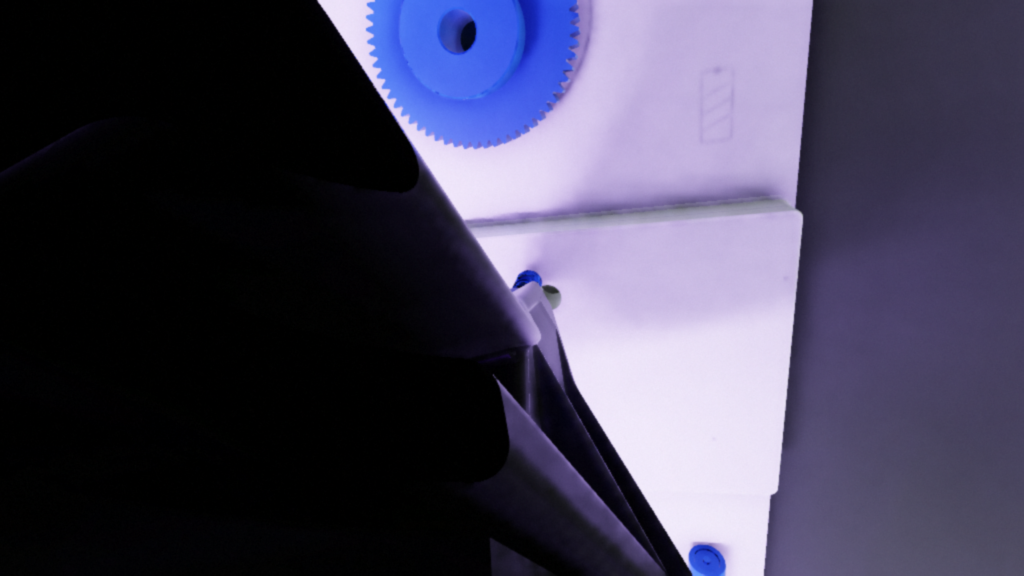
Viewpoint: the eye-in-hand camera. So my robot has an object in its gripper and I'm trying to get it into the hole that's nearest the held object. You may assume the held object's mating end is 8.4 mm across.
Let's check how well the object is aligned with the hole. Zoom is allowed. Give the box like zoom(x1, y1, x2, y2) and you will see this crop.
zoom(490, 220, 590, 320)
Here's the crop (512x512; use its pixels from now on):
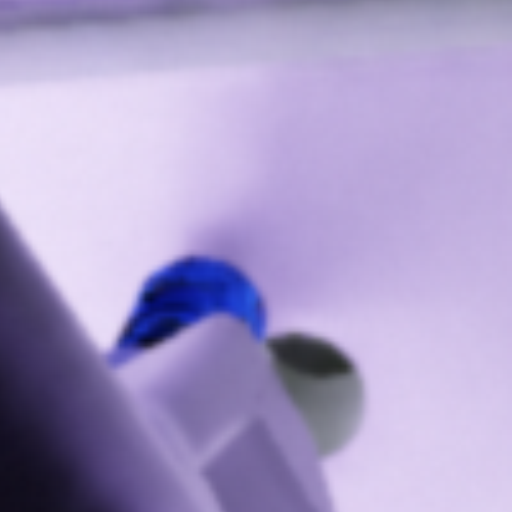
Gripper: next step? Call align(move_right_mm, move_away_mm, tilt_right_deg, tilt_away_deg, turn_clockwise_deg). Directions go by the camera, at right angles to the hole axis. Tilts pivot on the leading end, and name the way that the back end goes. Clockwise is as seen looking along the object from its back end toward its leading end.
align(7.5, 5.0, 0, 0, 0)
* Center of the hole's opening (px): (296, 398)
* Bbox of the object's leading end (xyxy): [136, 252, 267, 375]
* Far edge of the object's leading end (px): (182, 372)
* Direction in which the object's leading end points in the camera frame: [0.19, -0.39, 0.90]
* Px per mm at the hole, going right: 15.4
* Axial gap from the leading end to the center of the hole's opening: 3.7 mm
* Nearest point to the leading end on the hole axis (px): (289, 422)
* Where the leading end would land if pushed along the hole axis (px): (210, 293)
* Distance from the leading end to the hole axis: 9.0 mm
